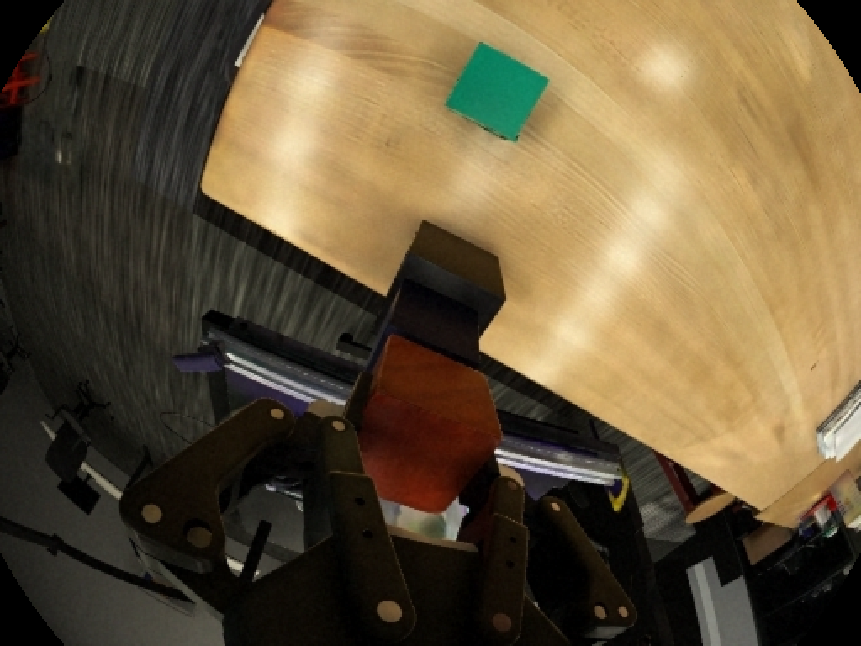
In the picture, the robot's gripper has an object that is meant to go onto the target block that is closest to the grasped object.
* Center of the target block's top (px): (414, 377)
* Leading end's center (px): (416, 394)
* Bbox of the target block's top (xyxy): [356, 324, 480, 420]
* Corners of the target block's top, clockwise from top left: (387, 324), (480, 364), (435, 420), (356, 388)
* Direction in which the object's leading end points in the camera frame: [-0.01, -0.34, 0.94]
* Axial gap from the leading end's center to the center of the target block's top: 10.6 mm
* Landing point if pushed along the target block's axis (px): (419, 380)
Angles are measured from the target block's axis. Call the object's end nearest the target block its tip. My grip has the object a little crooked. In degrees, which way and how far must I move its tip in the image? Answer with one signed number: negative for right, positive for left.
-4°
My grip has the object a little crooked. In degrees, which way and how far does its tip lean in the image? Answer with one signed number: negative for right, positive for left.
4°
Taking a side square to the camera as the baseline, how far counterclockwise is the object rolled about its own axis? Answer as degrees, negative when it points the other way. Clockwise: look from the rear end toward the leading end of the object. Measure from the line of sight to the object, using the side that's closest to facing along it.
-23
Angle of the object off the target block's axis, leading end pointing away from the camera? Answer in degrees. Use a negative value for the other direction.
14
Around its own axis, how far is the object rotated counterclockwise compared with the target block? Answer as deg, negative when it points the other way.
0
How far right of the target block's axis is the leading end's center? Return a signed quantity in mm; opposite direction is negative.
2.7
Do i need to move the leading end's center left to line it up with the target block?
Yes
